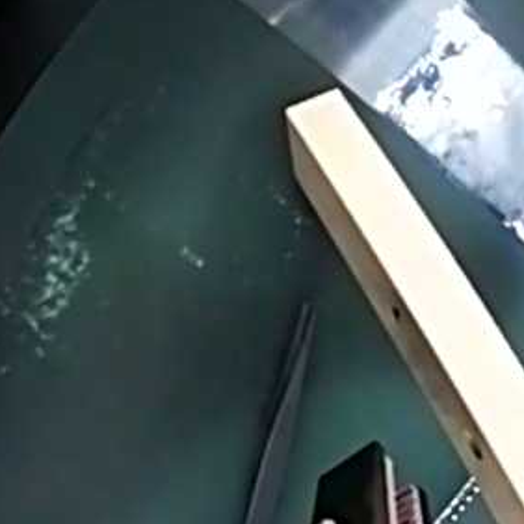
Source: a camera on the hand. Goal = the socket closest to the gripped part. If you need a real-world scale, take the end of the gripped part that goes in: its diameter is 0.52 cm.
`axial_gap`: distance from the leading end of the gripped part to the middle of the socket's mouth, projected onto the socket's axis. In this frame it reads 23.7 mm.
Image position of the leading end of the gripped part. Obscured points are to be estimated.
[394, 489]

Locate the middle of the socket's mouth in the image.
[473, 445]

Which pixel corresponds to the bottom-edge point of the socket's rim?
[481, 460]

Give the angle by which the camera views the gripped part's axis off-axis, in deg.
88

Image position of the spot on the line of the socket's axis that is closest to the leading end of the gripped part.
[396, 486]

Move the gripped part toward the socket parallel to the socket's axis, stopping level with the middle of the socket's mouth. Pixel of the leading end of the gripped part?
[468, 448]

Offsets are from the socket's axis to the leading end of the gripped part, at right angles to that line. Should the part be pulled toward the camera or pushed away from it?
pulled

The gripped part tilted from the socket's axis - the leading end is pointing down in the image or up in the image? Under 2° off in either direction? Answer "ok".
down
